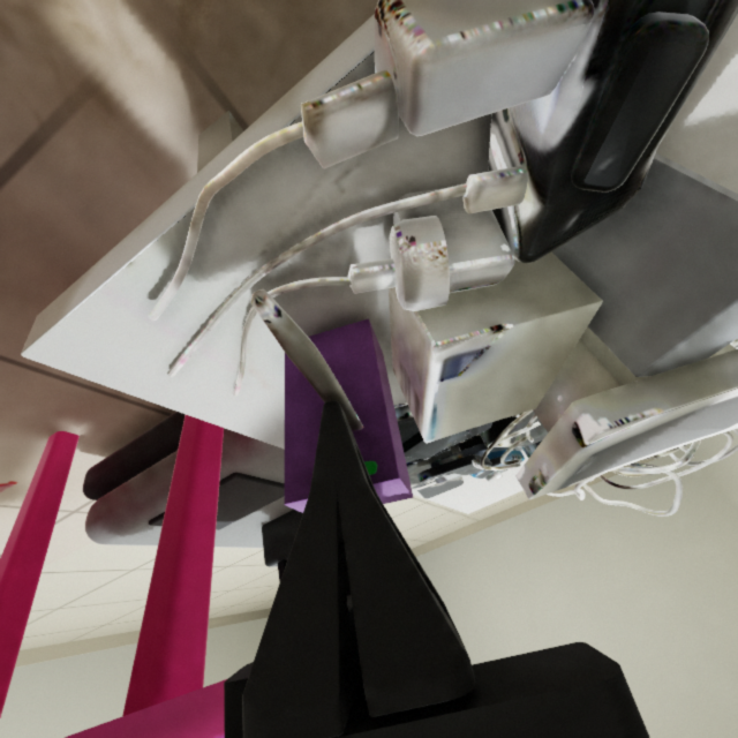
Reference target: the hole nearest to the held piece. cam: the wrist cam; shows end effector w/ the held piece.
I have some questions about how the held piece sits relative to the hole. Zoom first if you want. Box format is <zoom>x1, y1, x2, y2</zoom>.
<zoom>290, 370, 420, 500</zoom>
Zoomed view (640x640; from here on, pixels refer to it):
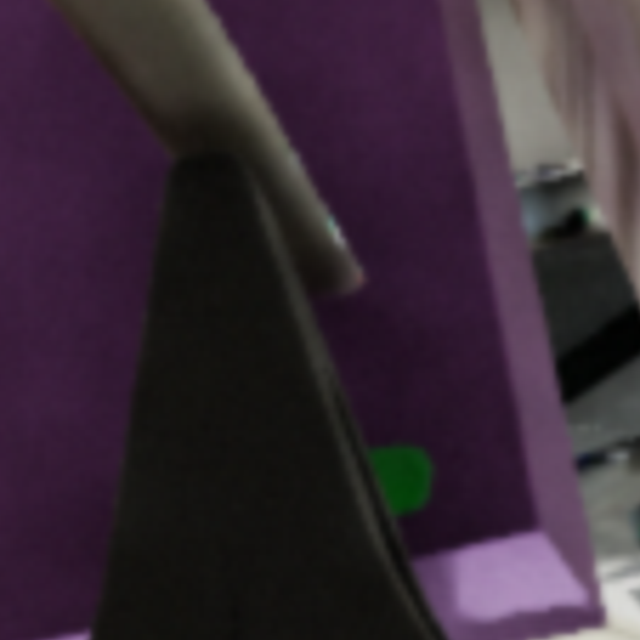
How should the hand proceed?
Swing the held piece's rear end 4° toward the bottom of the picture, pivoting on its leading end. Move the held piece 3.5 mm to the right and 16.5 mm toward the bottom of the picture. Then guide it straight in.
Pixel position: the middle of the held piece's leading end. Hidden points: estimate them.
(323, 291)
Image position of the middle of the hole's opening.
(364, 486)
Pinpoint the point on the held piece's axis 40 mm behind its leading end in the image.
(134, 28)
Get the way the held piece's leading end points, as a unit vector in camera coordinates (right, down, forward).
[0.29, 0.58, 0.76]
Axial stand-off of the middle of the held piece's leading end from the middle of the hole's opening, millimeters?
1.3 mm
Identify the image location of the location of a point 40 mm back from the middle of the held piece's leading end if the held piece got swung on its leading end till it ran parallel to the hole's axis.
(145, 60)
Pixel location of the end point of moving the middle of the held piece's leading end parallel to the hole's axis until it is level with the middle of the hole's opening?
(327, 297)
